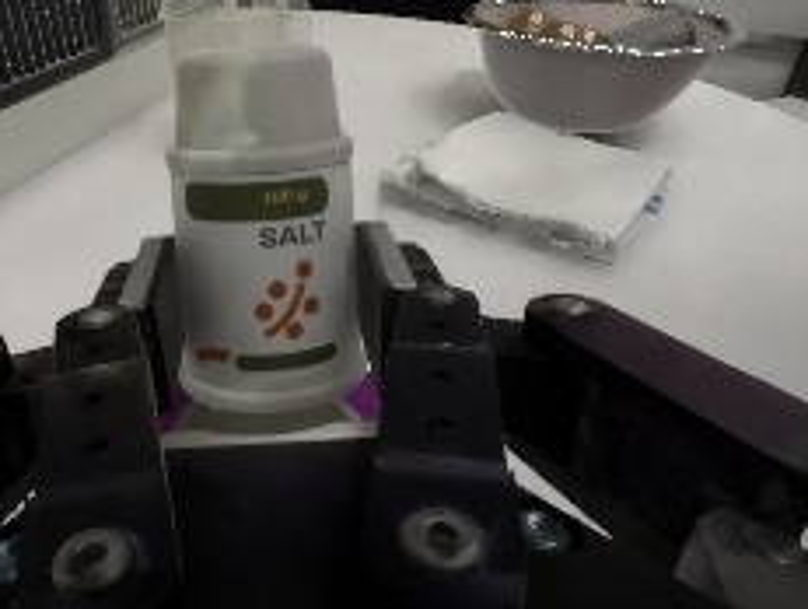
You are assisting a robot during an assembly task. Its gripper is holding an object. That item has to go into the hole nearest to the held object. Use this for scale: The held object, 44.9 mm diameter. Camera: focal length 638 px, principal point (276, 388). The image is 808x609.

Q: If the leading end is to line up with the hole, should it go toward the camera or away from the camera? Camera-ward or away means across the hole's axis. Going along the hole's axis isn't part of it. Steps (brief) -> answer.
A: Leading end at (273, 370), hole at (270, 441)
Gap along the axis ≈ 28.6 mm
Pushed straight in, it lands at (270, 452)
Its miss has a component of 11.5 px toward the camera
Scale that way ≈ 2.69 px/mm
Offset = 11.5 / 2.69 = 4.3 mm
Answer: Away
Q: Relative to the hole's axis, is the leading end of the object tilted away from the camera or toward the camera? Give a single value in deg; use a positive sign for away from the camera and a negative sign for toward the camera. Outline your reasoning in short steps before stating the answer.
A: If it were straight, the object would be seen about 50° from end-on
It's seen about 65° from end-on
Its tail end leans 65 - 50 = 15° away from the camera, so its leading end points toward the camera
Answer: -15
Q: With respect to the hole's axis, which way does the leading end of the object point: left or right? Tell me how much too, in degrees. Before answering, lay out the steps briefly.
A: Leading end at (273, 370)
50 mm back along its center line: (259, 149)
If it were straight, that would be at (279, 165)
The difference has a component of 20.6 px left
At about 5.1 px/mm, that's 20.6 / 5.1 = 4.0 mm
Its tail end leans asin(4.0 / 50) = 5° that way, so its leading end points right
Answer: 5° right
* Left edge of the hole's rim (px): (179, 438)
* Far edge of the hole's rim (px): (271, 382)
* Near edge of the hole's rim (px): (268, 514)
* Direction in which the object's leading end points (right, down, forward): [0.05, 0.89, 0.44]
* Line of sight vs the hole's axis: 44°
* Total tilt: 16°
